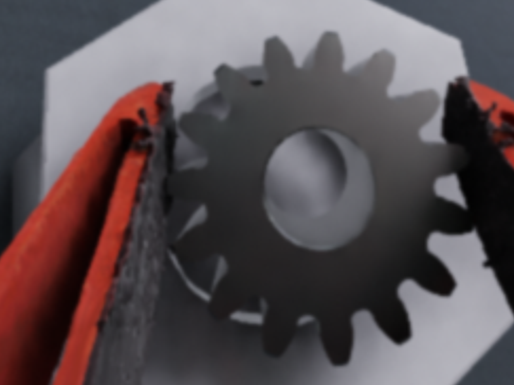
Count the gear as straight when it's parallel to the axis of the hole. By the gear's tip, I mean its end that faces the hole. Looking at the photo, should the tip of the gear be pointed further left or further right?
It should be pointed further left.

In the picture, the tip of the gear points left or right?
right

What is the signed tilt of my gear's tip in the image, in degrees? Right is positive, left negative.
6°

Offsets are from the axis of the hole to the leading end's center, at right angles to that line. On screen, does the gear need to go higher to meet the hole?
No

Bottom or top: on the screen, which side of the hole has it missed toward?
top

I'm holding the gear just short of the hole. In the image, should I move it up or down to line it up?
down

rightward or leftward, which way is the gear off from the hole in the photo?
rightward

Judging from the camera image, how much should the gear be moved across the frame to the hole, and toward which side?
4 mm toward the left

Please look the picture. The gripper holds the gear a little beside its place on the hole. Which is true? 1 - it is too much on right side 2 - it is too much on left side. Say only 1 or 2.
1

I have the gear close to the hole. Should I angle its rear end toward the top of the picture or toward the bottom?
Top
